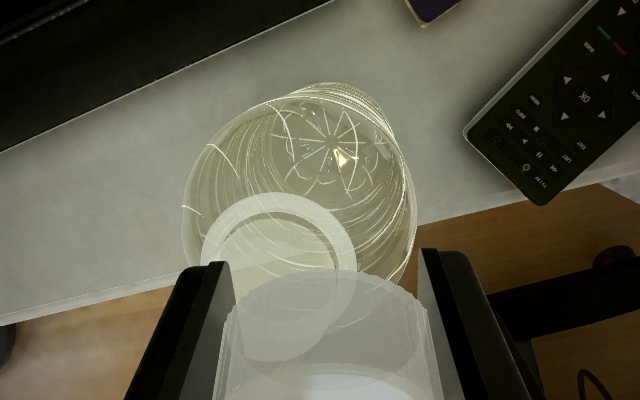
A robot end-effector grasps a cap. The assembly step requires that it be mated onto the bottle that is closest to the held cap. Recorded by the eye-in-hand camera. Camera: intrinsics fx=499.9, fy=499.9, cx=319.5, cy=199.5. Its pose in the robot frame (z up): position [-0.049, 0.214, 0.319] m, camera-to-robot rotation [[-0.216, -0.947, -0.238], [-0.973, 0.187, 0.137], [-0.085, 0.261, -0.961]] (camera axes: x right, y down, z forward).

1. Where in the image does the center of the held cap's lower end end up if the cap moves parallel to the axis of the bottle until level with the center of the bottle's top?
(334, 289)
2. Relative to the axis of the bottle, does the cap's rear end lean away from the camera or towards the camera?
away
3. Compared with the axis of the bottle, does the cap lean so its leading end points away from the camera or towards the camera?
towards
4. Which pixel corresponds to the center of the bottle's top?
(264, 302)
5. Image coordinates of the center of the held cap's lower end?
(328, 340)
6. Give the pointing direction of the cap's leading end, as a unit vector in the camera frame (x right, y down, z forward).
[0.00, -0.62, 0.79]
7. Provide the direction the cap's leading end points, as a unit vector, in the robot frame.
[0.40, -0.01, -0.92]
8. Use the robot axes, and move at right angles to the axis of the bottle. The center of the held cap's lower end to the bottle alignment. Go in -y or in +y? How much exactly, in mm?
+y, 12.6 mm
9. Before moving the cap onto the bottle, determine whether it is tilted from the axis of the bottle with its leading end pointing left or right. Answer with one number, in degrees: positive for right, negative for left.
-10.1
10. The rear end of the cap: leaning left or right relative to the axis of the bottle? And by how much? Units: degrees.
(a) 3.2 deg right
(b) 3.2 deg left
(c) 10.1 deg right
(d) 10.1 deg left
c
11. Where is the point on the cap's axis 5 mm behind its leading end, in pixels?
(328, 372)
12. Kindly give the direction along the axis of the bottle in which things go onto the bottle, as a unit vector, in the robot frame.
[0.00, 0.00, -1.00]
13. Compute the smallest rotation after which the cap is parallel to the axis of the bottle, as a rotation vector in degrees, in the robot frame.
[0, 23, 0]
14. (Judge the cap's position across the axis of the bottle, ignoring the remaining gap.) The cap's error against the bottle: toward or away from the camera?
Toward
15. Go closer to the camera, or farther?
Farther.
